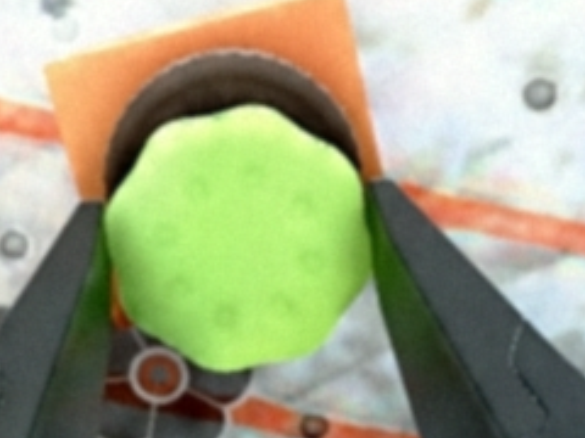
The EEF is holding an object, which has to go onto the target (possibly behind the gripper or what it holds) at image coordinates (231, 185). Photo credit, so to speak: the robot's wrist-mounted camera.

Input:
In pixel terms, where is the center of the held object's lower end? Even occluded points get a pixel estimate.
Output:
(236, 231)

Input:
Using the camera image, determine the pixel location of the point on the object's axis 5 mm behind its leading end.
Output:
(237, 240)

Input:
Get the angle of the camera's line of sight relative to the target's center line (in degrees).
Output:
15°

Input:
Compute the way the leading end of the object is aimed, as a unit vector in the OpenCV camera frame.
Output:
[0.08, -0.16, 0.98]

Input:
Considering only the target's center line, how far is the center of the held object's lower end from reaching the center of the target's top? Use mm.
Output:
Hard to tell from nearly end-on: about 0 to 7 mm. A side view would settle it.

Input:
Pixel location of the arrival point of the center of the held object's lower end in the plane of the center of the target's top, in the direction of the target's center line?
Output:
(235, 227)

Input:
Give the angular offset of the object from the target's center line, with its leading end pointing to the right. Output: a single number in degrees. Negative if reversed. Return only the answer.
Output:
0

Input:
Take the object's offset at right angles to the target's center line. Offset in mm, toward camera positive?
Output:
-8.1 mm

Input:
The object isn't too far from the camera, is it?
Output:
Yes, it is.
